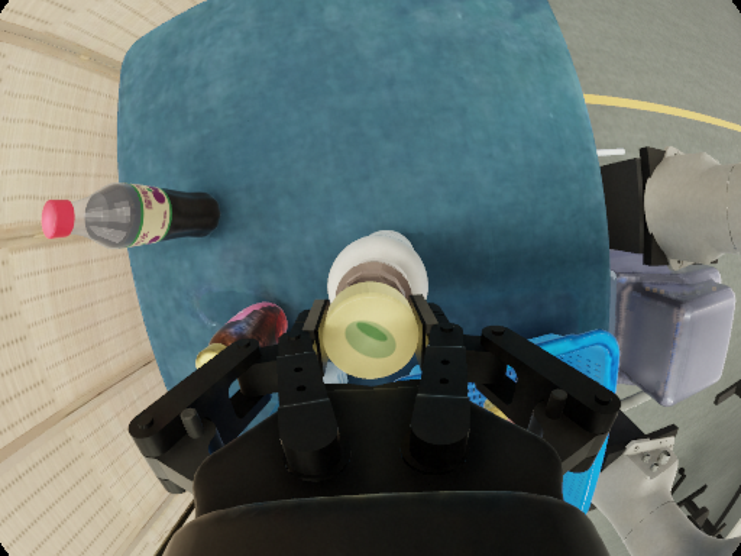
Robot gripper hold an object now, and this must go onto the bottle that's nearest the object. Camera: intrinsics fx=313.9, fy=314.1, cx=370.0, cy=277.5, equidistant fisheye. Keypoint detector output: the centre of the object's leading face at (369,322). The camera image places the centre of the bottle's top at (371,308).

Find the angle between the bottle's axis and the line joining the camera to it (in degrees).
16
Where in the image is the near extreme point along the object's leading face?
(382,282)
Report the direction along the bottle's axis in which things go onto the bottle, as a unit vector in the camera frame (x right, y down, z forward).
[0.09, -0.17, 0.98]
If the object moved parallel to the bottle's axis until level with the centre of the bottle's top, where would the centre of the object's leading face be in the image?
(371,316)
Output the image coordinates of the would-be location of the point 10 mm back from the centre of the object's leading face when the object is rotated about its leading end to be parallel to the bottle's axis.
(367,329)
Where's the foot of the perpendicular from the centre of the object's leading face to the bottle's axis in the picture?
(369,313)
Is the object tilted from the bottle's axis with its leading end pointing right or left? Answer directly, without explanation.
left
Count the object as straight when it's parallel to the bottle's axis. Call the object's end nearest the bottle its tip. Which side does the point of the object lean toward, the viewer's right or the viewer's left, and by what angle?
The viewer's left, 8°
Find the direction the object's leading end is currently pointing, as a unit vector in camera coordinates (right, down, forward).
[-0.02, -0.27, 0.96]
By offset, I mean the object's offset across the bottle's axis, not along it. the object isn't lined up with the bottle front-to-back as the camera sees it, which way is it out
back, away from the camera
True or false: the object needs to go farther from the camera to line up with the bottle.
False
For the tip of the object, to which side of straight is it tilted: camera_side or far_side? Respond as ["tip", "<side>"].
["tip", "camera_side"]
